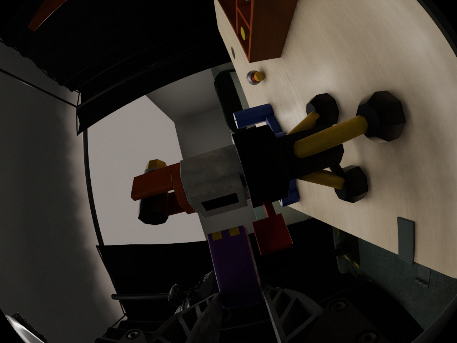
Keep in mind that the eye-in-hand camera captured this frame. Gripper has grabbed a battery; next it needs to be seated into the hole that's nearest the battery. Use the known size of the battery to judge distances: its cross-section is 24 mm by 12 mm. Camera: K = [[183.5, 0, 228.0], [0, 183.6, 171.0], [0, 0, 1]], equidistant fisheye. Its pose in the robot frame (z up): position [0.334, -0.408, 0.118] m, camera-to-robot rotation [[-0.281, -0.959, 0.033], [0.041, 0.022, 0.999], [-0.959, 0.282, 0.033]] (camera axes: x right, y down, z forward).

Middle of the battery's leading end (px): (226, 230)
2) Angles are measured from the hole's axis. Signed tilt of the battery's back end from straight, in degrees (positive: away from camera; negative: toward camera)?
+15°
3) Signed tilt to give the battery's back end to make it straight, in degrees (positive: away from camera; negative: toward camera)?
-15°
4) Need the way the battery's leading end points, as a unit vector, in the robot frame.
[0.92, 0.40, -0.02]
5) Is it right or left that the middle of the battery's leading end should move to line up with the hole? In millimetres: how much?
Left, 0.4 mm
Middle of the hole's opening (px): (220, 202)
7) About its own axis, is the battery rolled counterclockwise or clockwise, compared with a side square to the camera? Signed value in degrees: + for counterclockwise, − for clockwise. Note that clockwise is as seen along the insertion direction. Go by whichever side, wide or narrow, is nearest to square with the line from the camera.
13
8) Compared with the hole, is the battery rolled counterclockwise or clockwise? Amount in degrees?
Counterclockwise, 5°
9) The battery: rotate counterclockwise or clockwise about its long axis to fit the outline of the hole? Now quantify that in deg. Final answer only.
Clockwise, 5°
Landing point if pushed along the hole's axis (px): (220, 200)
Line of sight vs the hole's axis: 58°
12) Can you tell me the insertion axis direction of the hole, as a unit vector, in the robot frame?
[0.78, 0.63, 0.00]
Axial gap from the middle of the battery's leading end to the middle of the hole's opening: 22.7 mm
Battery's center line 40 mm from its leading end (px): (241, 290)
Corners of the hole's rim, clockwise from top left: (200, 202), (236, 192), (239, 202), (206, 211)
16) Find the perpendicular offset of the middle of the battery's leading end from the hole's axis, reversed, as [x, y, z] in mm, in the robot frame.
[-1.2, 1.5, 0.6]
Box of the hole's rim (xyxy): [200, 192, 239, 211]
